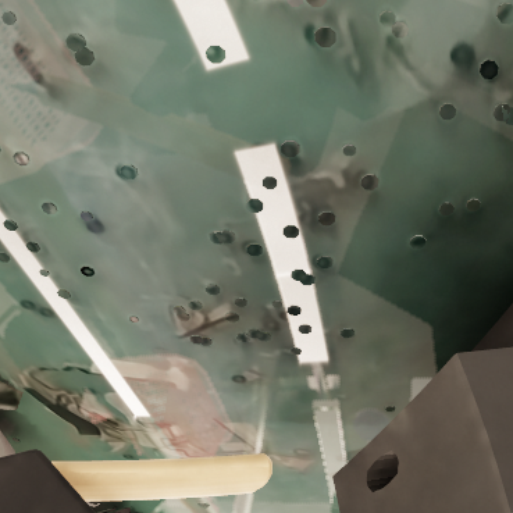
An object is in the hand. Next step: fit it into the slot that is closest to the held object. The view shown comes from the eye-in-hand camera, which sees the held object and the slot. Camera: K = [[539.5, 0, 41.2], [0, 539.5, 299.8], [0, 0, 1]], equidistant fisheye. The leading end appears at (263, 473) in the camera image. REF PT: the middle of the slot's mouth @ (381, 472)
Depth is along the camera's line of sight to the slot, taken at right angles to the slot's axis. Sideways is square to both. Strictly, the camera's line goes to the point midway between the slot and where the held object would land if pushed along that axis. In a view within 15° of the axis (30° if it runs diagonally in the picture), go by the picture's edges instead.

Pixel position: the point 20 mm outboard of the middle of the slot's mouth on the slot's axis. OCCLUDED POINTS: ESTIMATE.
(307, 483)
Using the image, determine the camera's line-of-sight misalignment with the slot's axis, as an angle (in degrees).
57.9°
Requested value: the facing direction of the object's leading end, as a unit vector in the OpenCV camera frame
[1.00, -0.02, -0.06]
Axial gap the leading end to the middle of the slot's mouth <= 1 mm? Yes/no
no
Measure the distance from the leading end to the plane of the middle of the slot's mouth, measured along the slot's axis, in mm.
29.5 mm
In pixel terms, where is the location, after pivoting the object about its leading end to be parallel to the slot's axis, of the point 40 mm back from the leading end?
(83, 485)
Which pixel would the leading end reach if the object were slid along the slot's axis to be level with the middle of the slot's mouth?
(375, 458)
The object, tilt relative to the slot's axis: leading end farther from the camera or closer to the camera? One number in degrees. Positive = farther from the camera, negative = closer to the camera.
-0.4
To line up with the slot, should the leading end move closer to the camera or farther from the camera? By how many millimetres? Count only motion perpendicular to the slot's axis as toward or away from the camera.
closer, 2.4 mm
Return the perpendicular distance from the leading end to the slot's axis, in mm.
4.1 mm
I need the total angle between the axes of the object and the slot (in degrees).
1.0°
